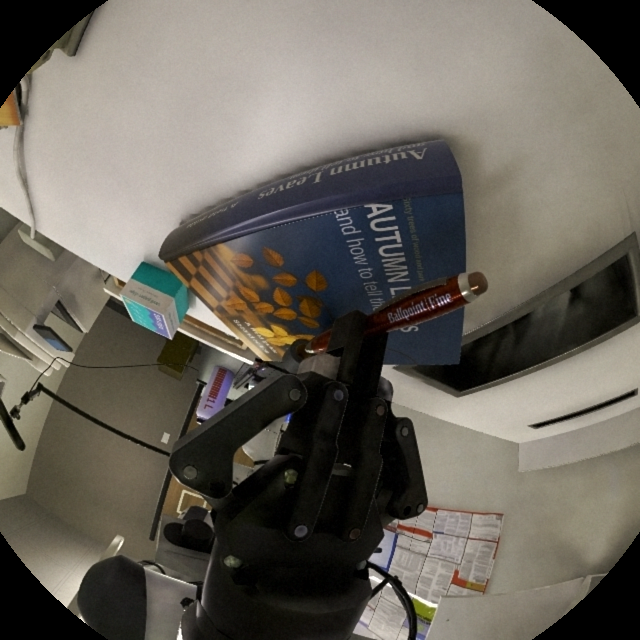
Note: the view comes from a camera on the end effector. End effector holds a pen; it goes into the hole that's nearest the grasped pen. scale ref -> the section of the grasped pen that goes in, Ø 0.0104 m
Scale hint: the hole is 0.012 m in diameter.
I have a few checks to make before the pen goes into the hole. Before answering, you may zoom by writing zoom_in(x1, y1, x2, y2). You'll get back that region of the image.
zoom_in(270, 290, 370, 390)
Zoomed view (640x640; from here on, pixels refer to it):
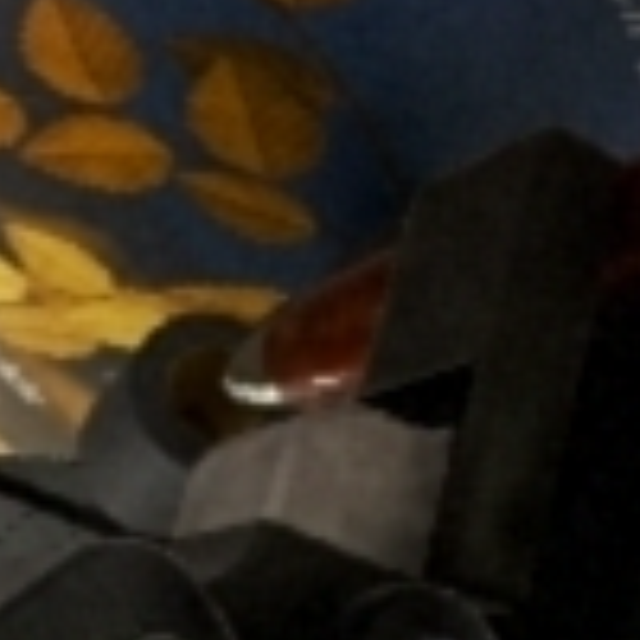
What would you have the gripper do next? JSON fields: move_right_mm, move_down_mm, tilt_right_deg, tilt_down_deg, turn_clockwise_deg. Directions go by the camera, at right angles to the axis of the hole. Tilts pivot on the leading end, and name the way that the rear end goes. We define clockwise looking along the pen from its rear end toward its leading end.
{"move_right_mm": 1.0, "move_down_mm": -2.4, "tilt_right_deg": -7, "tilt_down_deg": -10, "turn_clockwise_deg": 0}
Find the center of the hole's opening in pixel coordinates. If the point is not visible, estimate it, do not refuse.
x=217, y=393
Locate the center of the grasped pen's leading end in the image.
x=238, y=380
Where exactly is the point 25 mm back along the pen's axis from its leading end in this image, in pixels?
x=347, y=339
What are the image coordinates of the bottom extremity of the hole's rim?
x=216, y=440
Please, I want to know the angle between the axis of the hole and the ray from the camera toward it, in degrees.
28°
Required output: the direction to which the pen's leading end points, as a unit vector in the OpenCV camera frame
[-0.48, 0.26, 0.84]
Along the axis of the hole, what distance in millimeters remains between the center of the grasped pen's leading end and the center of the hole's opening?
10.5 mm
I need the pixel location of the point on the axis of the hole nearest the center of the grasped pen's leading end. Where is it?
x=247, y=361
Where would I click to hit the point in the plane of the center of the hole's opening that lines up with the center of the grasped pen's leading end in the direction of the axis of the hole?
x=209, y=411
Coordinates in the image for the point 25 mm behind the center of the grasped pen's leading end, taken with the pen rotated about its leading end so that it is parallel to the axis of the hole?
x=322, y=293
